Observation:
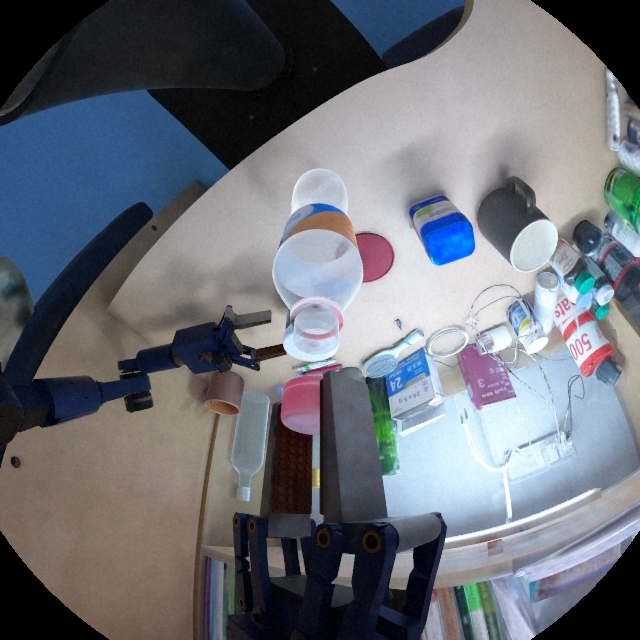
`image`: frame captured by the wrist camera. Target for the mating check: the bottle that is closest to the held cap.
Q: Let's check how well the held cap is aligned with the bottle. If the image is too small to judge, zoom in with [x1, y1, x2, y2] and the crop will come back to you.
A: [240, 310, 400, 470]
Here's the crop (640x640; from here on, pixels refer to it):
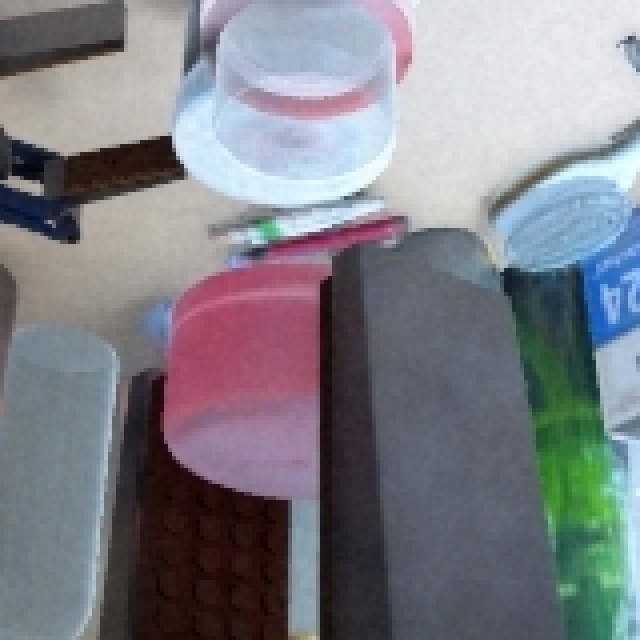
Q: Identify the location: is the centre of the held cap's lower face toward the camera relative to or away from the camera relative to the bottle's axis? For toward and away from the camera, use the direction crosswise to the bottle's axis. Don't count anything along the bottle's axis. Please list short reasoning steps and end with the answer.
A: Leading end at (307, 329), bottle at (304, 131)
Gap along the axis ≈ 33.2 mm
Pushed straight on, it lands at (310, 111)
Its miss has a component of 19.7 px toward the camera
Scale that way ≈ 4.51 px/mm
Offset = 19.7 / 4.51 = 4.4 mm
Answer: toward
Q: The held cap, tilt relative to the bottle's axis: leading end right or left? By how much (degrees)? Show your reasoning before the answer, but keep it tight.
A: Leading end at (307, 329)
10 mm back along its center line: (301, 406)
If it were straight, that would be at (305, 406)
The difference has a component of 4.0 px left
At about 8.87 px/mm, that's 4.0 / 8.87 = 0.5 mm
Its tail end leans asin(0.5 / 10) = 3° that way, so its leading end points right
Answer: right, 3°
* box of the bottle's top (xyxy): [211, 70, 397, 184]
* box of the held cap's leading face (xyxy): [173, 259, 441, 385]
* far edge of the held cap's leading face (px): (305, 385)
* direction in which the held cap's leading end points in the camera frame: [0.05, -0.72, 0.69]
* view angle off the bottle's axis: 52°
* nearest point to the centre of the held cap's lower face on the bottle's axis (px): (300, 345)
